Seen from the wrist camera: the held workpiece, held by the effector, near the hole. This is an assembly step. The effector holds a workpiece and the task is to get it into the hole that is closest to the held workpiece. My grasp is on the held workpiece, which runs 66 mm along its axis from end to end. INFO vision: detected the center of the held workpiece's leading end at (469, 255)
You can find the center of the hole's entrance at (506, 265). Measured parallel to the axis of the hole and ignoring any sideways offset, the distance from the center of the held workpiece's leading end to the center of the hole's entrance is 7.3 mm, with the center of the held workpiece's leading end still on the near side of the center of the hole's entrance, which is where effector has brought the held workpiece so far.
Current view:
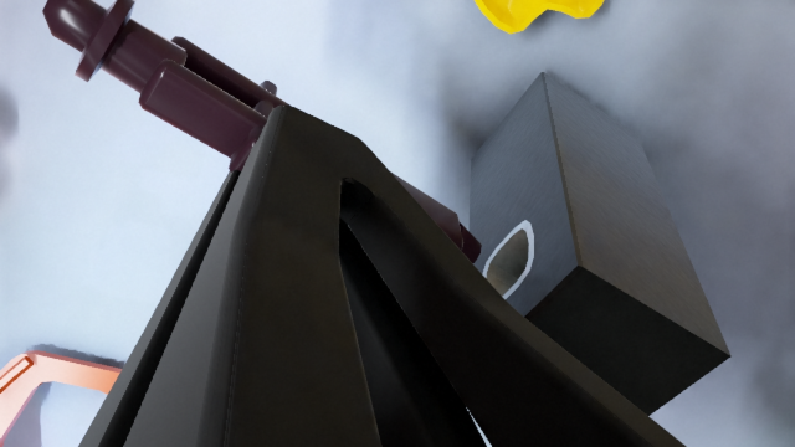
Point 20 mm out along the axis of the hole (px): (403, 205)
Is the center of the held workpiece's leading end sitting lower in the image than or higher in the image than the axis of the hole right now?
Lower
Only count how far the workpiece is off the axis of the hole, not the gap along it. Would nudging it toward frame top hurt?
No
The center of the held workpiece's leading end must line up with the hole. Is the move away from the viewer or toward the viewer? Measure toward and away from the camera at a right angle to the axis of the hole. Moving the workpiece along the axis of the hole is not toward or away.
Away
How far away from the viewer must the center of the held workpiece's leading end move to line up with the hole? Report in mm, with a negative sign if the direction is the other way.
2.4
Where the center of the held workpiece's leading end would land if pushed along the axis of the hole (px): (506, 277)
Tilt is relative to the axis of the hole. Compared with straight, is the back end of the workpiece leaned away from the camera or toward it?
Toward the camera
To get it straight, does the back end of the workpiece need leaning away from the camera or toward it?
Away from the camera
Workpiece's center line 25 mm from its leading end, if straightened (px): (331, 175)
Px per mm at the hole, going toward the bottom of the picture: 6.1
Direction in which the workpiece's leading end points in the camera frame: [0.77, 0.46, 0.44]
